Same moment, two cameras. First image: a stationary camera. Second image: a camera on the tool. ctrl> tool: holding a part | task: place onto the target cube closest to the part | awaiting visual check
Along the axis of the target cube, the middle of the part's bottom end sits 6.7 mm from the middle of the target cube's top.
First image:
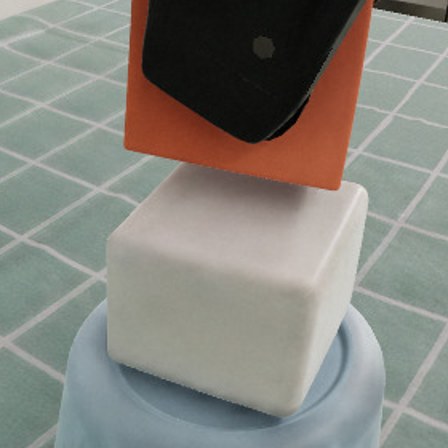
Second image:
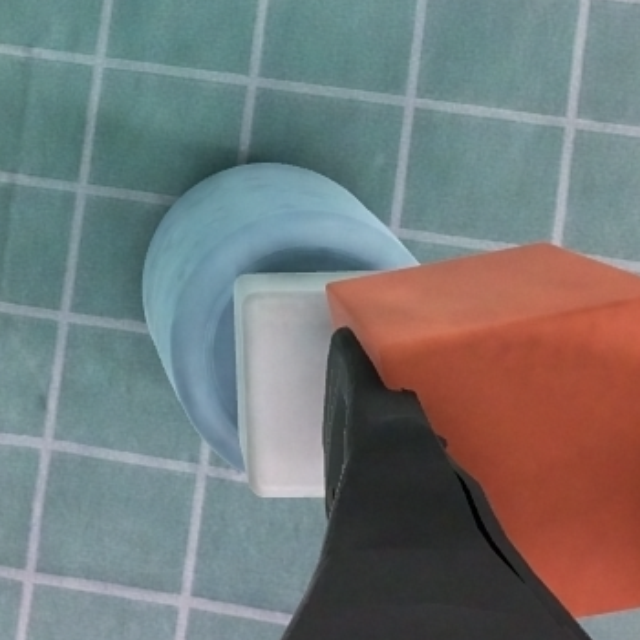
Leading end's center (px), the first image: (249, 123)
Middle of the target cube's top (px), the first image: (246, 208)
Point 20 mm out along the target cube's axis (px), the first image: (253, 94)
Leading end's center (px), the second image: (455, 370)
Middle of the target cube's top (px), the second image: (347, 396)
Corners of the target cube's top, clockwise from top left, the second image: (245, 297), (442, 293), (452, 498), (252, 500)
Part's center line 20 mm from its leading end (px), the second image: (508, 419)
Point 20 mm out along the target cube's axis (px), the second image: (376, 437)
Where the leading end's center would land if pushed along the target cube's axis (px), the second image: (441, 359)
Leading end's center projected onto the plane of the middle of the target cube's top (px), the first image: (247, 157)
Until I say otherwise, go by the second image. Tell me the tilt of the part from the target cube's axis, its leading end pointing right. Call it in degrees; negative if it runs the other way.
-1
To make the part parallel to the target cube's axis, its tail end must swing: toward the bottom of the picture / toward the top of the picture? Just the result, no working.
Up
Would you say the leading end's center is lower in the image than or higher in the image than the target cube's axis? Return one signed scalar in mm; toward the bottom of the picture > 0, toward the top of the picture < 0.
-6
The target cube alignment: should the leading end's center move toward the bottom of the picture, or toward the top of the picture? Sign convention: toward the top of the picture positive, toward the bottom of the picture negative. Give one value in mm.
-6
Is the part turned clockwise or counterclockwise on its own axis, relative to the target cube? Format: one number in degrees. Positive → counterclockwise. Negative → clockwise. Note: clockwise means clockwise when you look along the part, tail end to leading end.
10
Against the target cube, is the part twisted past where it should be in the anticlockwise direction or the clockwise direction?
anticlockwise
